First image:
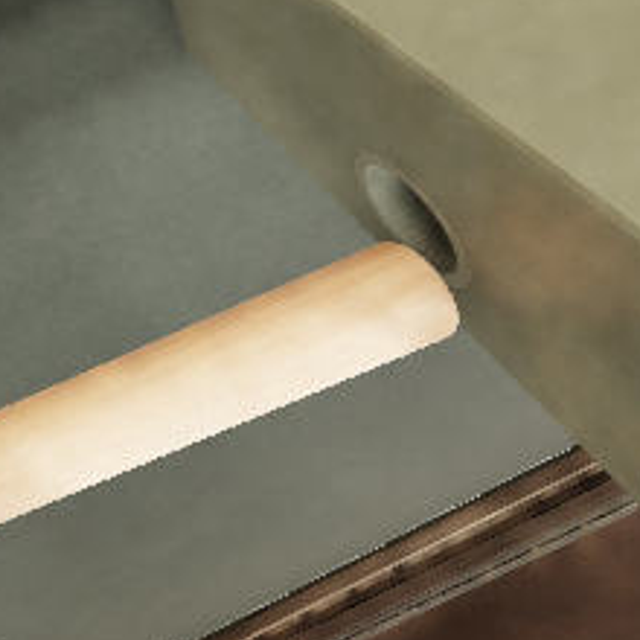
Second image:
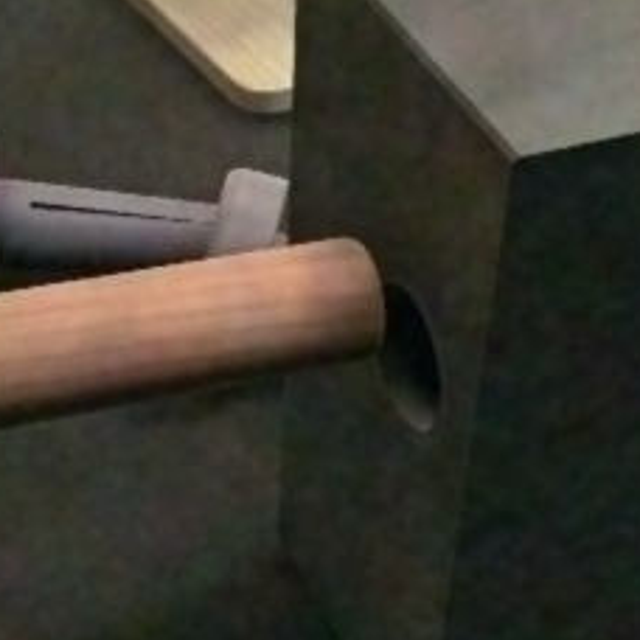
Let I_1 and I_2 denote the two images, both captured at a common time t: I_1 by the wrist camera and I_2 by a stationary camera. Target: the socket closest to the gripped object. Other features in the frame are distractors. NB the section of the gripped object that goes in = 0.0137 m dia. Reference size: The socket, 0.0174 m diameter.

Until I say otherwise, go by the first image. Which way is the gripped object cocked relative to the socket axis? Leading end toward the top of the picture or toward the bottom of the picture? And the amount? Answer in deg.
1.5 degrees down
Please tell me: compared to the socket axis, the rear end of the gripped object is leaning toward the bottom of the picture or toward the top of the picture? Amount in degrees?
1.5 degrees up
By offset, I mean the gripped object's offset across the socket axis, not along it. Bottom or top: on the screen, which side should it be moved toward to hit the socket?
top
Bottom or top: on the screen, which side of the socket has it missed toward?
bottom
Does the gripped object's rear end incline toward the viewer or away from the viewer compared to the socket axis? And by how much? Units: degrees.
4.1 degrees toward
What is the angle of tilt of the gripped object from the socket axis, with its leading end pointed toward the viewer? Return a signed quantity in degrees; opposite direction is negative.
-4.1
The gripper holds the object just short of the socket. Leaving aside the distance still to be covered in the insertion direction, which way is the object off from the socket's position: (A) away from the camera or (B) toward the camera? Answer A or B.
B
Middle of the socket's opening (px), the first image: [408, 219]
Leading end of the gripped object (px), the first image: [424, 283]
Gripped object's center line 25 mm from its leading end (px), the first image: [243, 361]
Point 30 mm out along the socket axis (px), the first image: [207, 314]
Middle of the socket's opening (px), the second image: [405, 357]
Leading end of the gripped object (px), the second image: [368, 297]
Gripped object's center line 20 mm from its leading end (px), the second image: [193, 327]
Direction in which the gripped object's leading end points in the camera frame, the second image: [0.92, -0.21, 0.33]
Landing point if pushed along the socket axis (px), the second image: [408, 287]
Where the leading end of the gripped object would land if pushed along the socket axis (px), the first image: [462, 266]
